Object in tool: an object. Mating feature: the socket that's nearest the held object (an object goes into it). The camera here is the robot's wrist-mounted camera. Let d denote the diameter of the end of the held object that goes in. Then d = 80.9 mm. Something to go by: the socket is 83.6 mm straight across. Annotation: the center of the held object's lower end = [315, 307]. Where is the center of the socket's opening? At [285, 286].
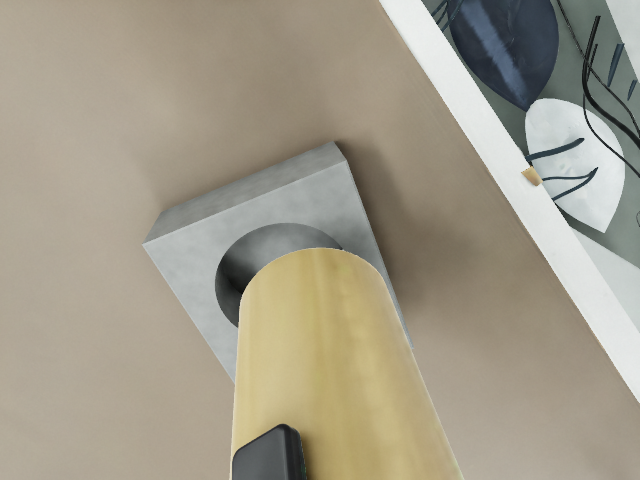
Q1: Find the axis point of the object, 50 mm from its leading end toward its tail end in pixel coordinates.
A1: [327, 381]
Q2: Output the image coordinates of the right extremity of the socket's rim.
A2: [353, 276]
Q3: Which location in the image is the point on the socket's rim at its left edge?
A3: [216, 297]
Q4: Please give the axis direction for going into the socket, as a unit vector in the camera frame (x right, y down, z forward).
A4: [-0.12, -0.43, 0.90]
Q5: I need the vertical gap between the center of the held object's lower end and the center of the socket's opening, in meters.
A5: 0.0277 m
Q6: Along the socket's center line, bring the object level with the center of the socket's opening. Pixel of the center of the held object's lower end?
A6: [310, 281]
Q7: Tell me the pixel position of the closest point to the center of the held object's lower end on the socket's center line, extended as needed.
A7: [288, 313]
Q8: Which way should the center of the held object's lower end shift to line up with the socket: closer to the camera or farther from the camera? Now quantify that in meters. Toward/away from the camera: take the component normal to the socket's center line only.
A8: Farther, 0.0013 m
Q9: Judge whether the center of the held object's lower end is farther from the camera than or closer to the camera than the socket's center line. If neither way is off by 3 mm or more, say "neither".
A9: neither
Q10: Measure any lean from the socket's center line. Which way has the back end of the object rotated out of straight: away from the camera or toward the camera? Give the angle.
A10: Away from the camera, 7°
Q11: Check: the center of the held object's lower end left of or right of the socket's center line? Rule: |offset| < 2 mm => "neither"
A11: Right
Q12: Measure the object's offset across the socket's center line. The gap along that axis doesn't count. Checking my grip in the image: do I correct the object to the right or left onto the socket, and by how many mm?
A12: Left, 15.1 mm
